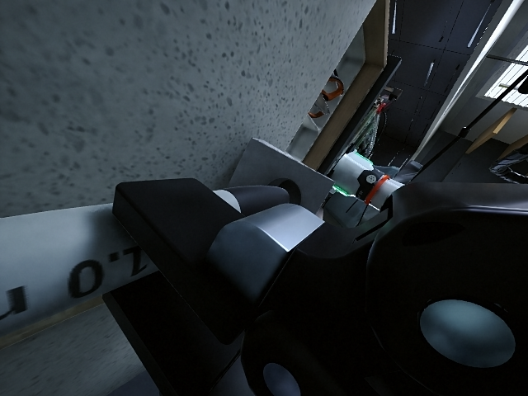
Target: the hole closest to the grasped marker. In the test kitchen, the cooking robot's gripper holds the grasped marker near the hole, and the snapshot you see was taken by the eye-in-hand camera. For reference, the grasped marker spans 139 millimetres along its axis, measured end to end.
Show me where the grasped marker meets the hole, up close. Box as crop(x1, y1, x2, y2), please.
crop(220, 160, 320, 260)
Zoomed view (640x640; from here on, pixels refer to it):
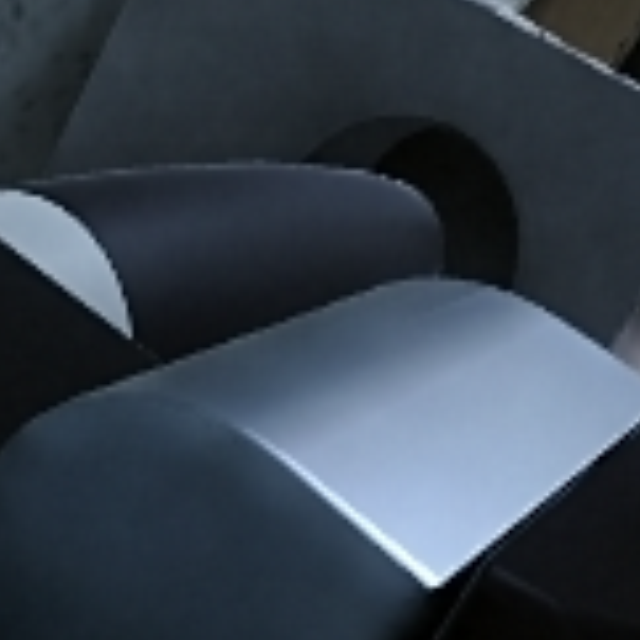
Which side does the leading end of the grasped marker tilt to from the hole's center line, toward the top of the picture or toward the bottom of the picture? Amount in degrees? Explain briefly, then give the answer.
Leading end at [385, 250]
30 mm back along its center line: [206, 301]
If it were straight, that would be at [295, 279]
The difference has a component of 26.9 px toward the bottom of the picture
At about 13.27 px/mm, that's 26.9 / 13.27 = 2.0 mm
Its rear end leans asin(2.0 / 30) = 4° that way, so its leading end points toward the top of the picture
=> 4° up
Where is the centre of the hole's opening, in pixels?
[388, 252]
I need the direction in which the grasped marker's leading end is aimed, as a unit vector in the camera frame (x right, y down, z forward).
[0.52, -0.13, 0.84]
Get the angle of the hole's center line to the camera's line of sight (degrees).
13
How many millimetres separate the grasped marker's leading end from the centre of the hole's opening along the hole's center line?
Unclear from nearly end-on: roughly 0 to 9 mm. A side view would settle it.
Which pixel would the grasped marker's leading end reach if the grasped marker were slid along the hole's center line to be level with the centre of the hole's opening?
[389, 248]
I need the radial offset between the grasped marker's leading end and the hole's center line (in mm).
0.4
